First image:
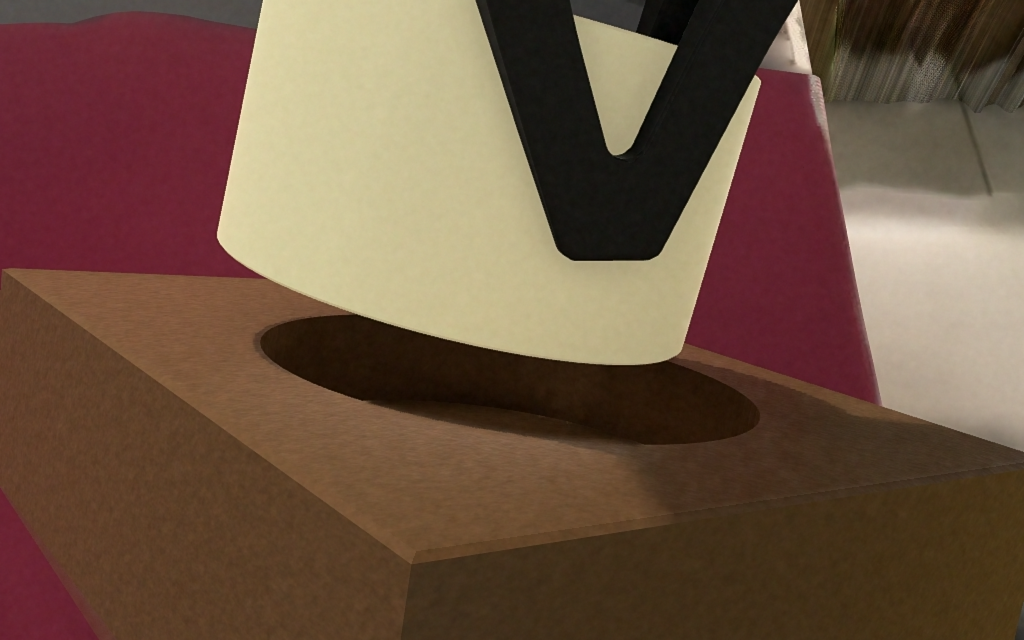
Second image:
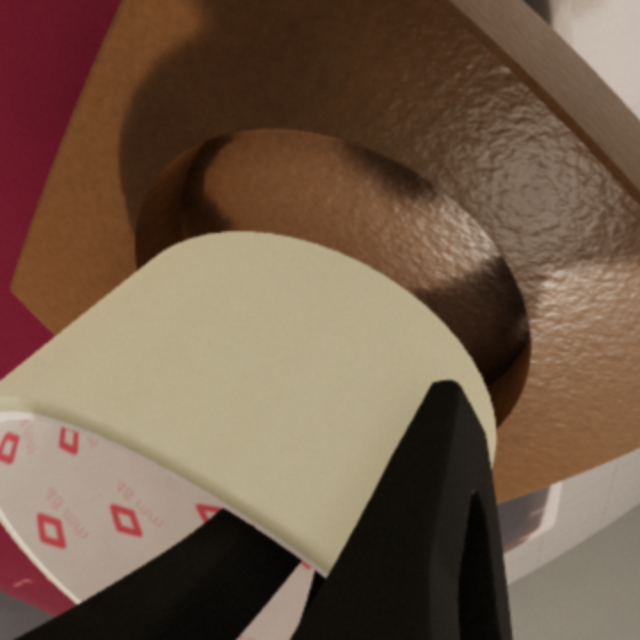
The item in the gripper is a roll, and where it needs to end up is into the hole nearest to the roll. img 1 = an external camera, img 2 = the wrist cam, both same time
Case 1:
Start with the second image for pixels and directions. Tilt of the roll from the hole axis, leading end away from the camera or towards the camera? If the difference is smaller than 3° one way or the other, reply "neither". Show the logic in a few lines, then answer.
If it were straight, the roll would be seen about 57° from end-on
It's seen about 50° from end-on
Its rear end leans 57 - 50 = 7° towards the camera, so its leading end points away from the camera
=> Away
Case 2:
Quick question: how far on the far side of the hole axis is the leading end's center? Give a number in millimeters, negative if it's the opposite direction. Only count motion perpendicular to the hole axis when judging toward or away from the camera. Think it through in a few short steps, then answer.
The second image: leading end at [288, 415], hole at [311, 330]
The first image: leading end at [454, 284], hole at [511, 367]
Let g be the gap along the axis, d the offset away from the second image's camera, and s the offset to the right in the second image
s ≈ 5.1 mm
In the second image it looks 17.5 mm out along the axis: 0.75 g + 0.66 d - 0.02 s = 17.5
In the first image it looks -12.6 mm across the axis (right is positive): -0.83 d - 0.56 s = -12.6
Solving: g = 13.1 mm, d = 11.7 mm
=> 11.7
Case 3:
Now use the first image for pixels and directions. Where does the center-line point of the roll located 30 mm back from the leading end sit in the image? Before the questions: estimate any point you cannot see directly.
[494, 122]
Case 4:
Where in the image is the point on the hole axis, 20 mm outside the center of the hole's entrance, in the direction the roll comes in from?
[528, 259]
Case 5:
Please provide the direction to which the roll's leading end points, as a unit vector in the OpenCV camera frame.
[-0.25, 0.95, 0.21]
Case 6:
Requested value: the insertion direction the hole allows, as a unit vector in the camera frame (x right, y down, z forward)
[-0.15, 0.98, 0.16]
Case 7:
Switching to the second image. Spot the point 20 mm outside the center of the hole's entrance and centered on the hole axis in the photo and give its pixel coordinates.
[268, 398]
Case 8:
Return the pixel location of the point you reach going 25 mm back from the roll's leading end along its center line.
[231, 502]
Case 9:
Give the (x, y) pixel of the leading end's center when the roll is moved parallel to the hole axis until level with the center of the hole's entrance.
[313, 372]
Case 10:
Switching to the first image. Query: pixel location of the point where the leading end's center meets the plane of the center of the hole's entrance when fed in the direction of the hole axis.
[444, 354]
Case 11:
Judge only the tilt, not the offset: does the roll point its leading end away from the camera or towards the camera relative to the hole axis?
Away
